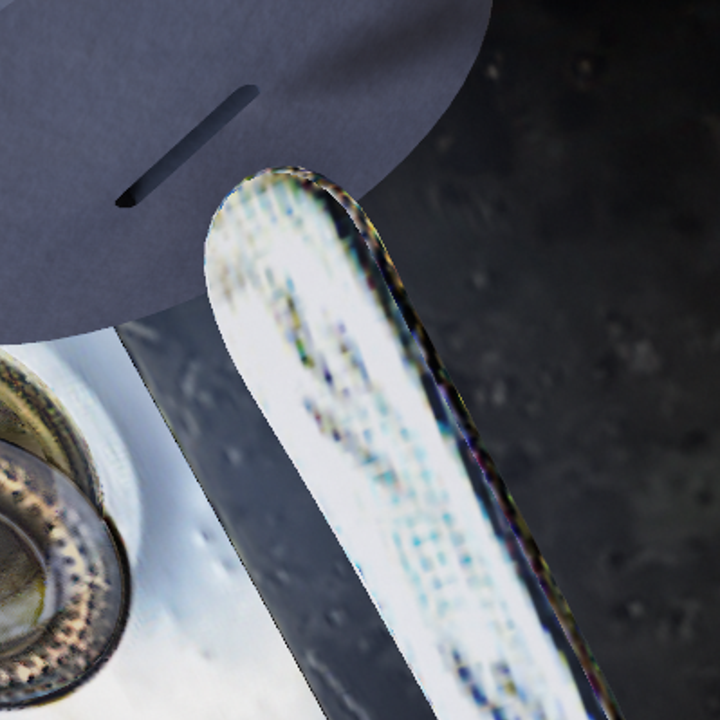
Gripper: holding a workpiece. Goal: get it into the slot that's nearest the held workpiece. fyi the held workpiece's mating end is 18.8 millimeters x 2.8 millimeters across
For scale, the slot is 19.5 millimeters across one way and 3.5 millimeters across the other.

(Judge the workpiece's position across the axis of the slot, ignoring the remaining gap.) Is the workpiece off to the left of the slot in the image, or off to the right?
It's off to the right.
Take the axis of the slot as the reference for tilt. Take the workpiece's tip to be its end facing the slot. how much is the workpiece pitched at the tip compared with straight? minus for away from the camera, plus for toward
+5°
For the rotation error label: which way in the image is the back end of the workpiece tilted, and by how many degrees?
Left, 2°
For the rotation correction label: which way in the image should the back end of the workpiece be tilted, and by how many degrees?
Right, 2°
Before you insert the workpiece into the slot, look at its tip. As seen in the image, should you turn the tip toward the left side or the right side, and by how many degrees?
The left side, 2 degrees
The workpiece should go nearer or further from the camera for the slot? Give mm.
Further, 3.8 mm.
